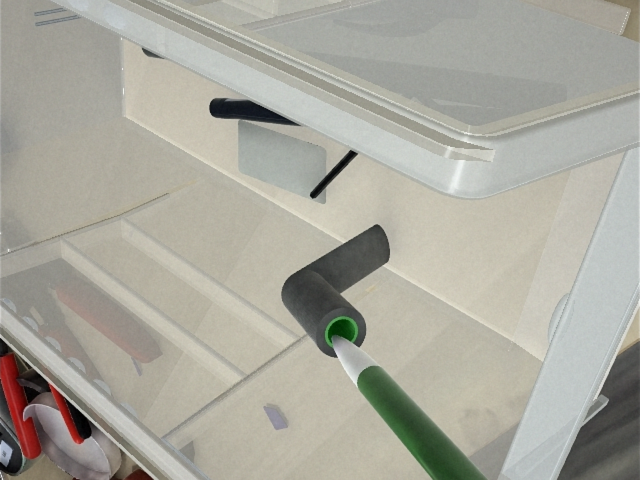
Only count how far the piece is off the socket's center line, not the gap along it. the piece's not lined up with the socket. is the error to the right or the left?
to the left
